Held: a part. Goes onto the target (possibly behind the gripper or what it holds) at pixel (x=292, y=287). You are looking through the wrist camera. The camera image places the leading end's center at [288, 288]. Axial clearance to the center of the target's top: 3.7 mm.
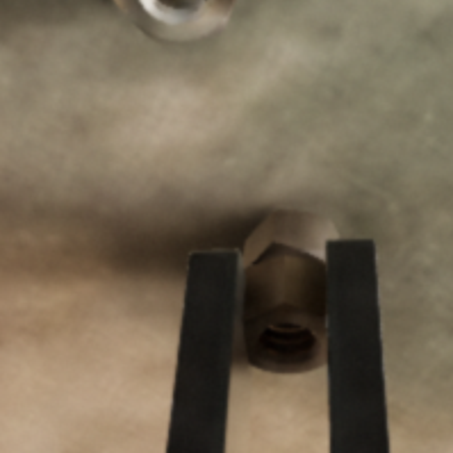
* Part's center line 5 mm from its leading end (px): [287, 319]
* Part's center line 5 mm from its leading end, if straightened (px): [285, 314]
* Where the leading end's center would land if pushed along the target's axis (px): [290, 269]

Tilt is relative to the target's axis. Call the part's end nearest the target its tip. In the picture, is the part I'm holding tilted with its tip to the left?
Yes

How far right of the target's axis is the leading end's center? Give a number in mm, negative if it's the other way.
-0.6

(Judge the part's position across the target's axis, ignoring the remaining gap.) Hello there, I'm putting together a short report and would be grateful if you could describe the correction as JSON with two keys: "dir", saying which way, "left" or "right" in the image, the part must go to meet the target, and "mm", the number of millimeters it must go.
{"dir": "right", "mm": 0.6}

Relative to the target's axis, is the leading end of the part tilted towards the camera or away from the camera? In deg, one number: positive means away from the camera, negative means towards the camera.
-10.9

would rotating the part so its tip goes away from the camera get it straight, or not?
yes

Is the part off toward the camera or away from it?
toward
